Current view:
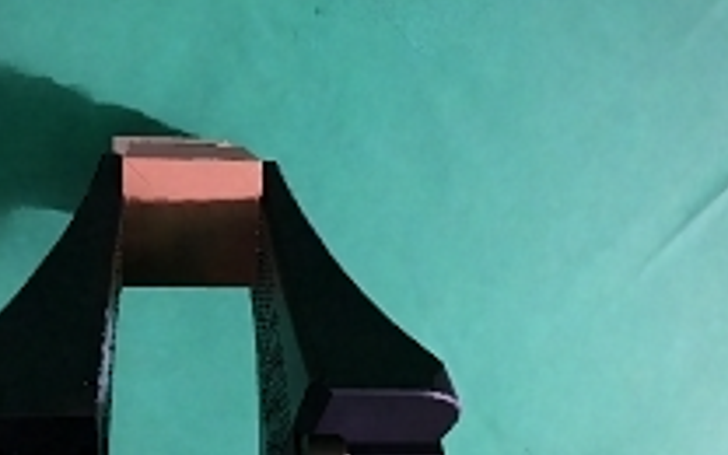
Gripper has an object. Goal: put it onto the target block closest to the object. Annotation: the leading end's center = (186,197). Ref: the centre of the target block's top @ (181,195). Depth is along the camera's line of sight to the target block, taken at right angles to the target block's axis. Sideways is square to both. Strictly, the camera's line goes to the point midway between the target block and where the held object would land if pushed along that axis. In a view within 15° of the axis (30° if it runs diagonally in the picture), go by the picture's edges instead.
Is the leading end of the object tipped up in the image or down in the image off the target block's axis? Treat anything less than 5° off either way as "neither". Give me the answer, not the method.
Up
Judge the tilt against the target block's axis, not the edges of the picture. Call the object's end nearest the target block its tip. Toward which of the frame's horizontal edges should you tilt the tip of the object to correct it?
Toward the bottom edge
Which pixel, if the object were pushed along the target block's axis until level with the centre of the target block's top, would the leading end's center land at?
(182,195)
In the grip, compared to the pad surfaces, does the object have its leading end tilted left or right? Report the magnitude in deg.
0°
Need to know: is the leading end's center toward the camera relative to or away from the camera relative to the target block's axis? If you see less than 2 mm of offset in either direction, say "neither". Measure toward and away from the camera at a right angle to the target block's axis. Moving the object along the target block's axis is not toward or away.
neither
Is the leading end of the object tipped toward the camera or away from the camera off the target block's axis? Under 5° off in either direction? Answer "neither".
Away
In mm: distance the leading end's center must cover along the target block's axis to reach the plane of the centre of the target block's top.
Can't tell exactly at this size: probably 0 to 15 mm. A closer look would settle it.
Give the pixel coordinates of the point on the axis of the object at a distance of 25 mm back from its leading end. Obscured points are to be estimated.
(190,220)
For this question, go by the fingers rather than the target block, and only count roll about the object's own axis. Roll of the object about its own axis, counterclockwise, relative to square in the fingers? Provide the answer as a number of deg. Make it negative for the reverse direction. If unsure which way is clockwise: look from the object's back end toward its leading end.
1
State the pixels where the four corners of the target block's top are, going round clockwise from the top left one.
(128,140), (235,143), (231,245), (125,249)
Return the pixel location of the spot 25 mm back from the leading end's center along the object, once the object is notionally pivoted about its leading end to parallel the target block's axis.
(214,214)
